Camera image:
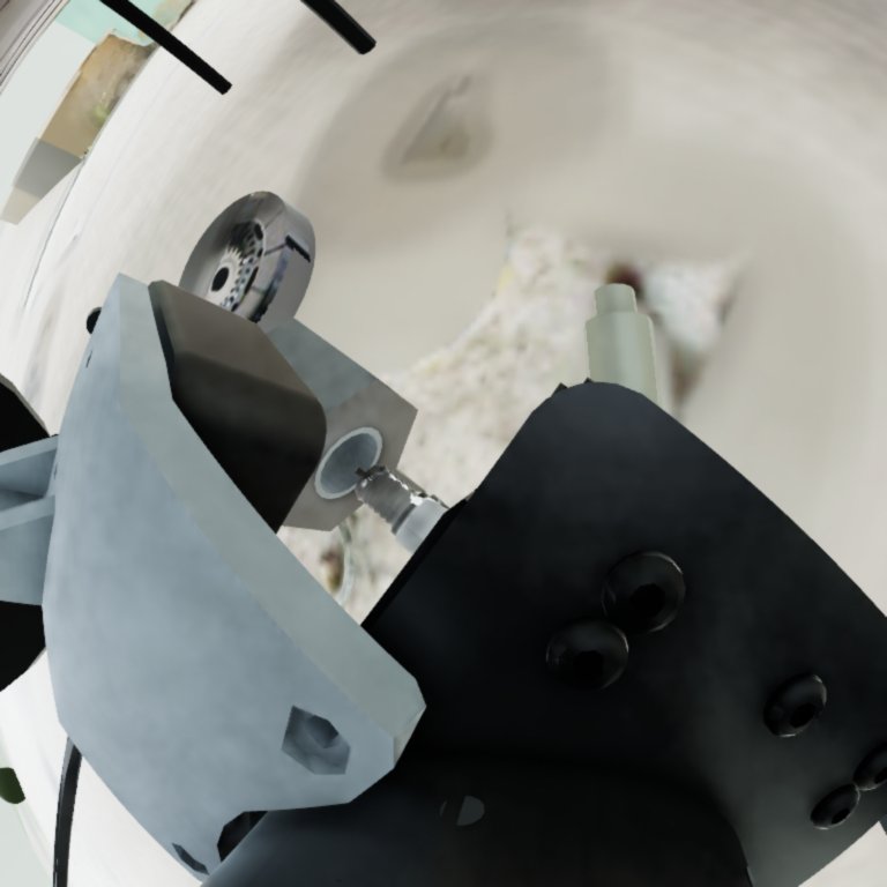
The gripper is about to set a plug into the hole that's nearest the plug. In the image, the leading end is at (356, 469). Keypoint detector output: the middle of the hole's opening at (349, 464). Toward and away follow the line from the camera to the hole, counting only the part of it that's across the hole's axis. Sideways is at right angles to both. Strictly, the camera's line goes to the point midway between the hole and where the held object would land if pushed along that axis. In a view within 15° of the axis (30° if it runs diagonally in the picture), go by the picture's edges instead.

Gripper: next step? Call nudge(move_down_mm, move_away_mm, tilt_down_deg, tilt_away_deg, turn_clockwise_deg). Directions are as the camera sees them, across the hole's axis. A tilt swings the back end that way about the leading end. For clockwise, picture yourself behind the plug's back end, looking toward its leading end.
nudge(0.2, -4.4, 2, -14, 0)
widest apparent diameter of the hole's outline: 73 px
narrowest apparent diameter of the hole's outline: 39 px
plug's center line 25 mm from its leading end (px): (418, 520)
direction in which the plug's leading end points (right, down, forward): [-0.78, -0.60, 0.18]
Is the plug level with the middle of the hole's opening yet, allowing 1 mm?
yes
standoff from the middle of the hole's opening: 0.2 mm
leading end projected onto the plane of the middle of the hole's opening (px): (355, 468)
